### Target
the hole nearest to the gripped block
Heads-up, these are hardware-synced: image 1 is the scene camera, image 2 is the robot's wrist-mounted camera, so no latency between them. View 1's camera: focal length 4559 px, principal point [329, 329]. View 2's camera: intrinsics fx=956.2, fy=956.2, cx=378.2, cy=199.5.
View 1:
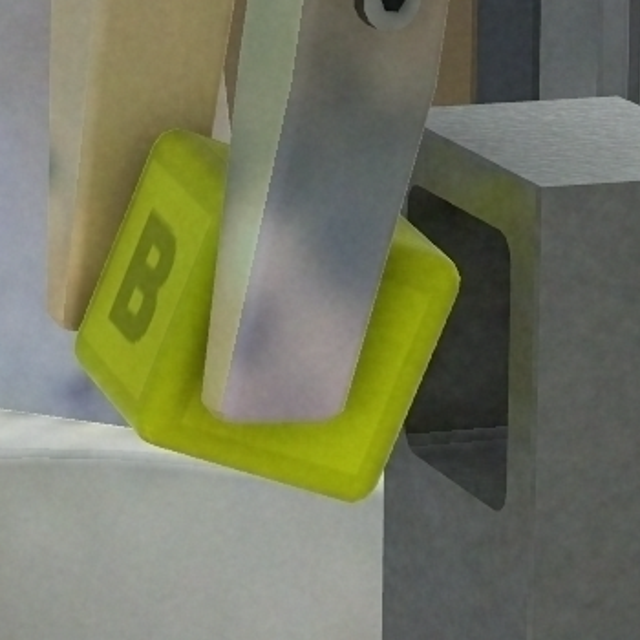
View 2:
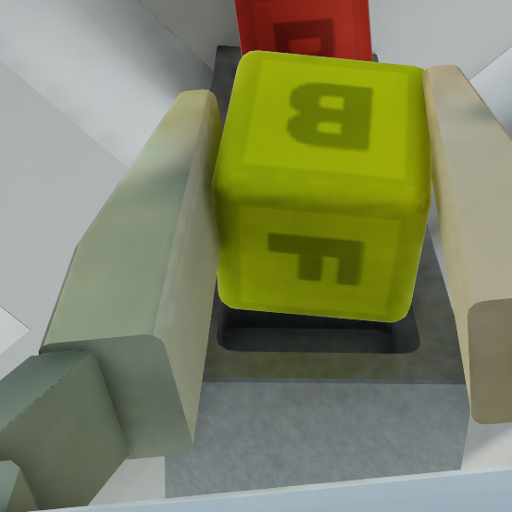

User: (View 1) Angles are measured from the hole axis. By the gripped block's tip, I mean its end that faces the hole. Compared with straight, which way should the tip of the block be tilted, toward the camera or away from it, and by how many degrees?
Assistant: Toward the camera, 7°

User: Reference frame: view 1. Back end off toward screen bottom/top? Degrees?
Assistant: Toward screen top, 20°

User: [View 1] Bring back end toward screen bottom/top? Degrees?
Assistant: Toward screen bottom, 20°

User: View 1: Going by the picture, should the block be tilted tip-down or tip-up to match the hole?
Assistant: tip-up

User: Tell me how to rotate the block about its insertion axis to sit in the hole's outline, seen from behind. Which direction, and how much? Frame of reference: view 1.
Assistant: Counterclockwise, 6 degrees

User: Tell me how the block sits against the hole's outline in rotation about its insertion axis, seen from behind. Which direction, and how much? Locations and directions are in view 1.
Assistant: Clockwise, 6 degrees

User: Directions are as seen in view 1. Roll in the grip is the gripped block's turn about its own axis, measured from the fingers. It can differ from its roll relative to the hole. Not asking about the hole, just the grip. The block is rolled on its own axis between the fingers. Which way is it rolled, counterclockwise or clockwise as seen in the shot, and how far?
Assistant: Clockwise, 6°
